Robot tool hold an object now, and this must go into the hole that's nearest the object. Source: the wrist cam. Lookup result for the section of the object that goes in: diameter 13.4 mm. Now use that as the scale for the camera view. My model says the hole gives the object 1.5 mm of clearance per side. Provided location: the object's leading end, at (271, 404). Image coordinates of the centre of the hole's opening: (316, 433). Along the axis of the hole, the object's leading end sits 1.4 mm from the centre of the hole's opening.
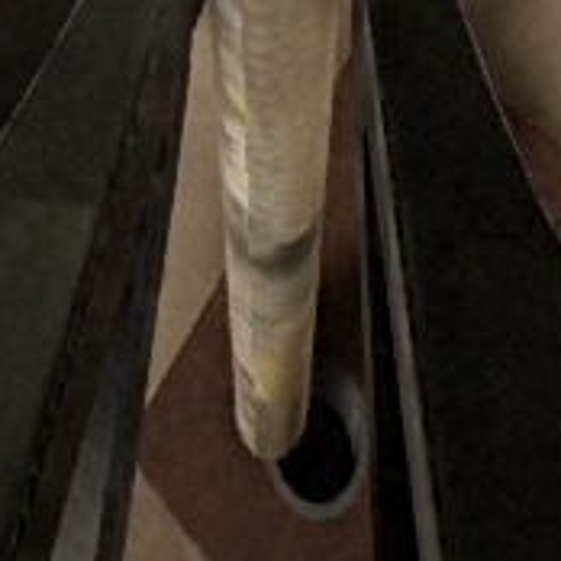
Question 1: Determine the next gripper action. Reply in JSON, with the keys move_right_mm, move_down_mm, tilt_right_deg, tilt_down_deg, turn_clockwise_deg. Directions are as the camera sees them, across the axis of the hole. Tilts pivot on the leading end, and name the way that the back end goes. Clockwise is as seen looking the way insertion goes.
{"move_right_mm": 8.3, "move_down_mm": 3.2, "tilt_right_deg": 0, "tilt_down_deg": 1, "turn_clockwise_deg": 0}
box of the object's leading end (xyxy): [236, 352, 307, 460]
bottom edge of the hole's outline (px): (318, 505)
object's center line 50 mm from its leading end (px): (273, 321)
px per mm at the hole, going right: 5.4
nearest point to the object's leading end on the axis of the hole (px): (316, 431)
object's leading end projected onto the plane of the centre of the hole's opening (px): (271, 406)
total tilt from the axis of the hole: 0.8°
